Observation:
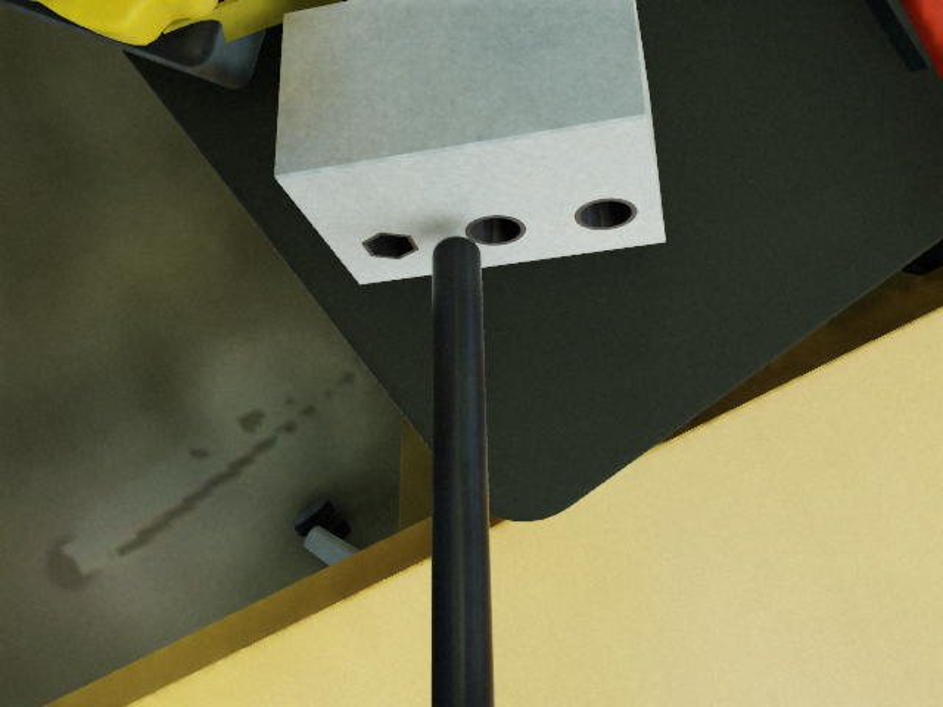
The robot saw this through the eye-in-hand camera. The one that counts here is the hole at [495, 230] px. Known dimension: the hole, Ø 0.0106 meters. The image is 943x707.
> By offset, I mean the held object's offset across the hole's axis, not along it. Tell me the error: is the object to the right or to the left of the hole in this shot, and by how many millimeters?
To the left, 8 millimeters

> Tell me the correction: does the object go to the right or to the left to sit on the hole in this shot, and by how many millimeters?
To the right, 8 millimeters

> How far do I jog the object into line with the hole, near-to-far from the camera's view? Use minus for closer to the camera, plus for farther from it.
+3 mm

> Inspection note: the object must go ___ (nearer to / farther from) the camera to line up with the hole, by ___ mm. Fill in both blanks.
Farther from, 3 mm

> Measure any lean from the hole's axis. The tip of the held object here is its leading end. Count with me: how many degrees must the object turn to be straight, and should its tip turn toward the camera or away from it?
10 degrees, toward the camera.
